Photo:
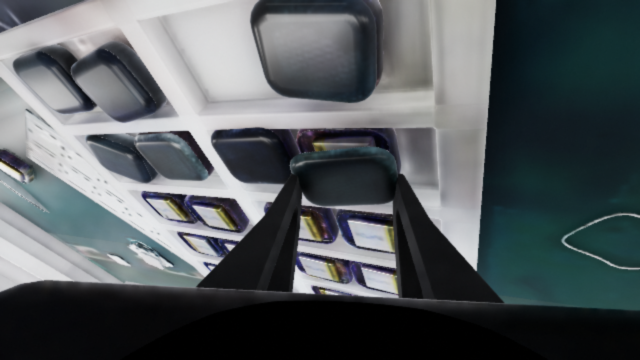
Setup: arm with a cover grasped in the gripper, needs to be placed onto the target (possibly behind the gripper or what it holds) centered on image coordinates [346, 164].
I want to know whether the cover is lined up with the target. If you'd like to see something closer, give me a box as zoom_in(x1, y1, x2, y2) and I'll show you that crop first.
zoom_in(230, 70, 420, 260)
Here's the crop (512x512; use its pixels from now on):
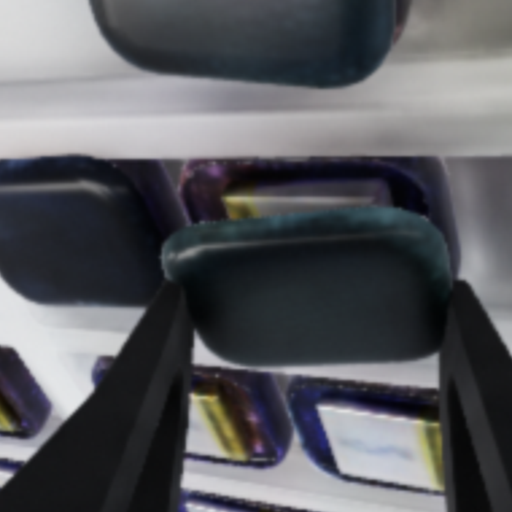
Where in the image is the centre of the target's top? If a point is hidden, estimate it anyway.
(314, 254)
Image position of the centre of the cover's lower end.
(311, 292)
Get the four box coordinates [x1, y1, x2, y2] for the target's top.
[216, 193, 408, 312]
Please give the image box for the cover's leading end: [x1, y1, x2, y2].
[143, 198, 462, 362]
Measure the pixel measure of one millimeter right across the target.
5.7
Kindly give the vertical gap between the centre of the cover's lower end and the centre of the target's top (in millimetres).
9 mm
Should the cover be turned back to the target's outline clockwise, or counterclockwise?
counterclockwise
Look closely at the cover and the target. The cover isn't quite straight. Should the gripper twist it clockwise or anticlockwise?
anticlockwise
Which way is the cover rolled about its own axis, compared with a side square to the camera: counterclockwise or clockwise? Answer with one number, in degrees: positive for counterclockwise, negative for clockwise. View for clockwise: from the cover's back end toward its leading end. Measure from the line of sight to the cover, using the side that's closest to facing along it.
16.0
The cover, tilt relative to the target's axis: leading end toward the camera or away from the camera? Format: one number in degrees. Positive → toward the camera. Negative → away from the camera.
1.0
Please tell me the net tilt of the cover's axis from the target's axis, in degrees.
12.8°
